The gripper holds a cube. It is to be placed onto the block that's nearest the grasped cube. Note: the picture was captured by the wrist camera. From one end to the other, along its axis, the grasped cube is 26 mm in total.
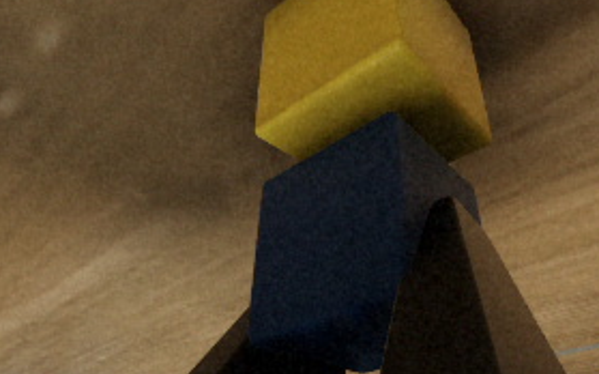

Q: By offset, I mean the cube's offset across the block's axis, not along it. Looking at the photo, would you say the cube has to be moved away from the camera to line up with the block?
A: No
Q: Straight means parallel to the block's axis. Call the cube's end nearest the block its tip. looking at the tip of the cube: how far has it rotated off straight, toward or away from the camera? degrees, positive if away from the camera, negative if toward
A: +3°
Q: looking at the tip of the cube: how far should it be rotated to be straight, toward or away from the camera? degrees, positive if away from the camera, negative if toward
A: -3°
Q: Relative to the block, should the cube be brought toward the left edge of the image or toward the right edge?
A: It should be brought toward the right edge.
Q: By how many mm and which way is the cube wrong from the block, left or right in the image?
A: 2 mm left
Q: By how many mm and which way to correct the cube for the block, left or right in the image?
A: 2 mm right
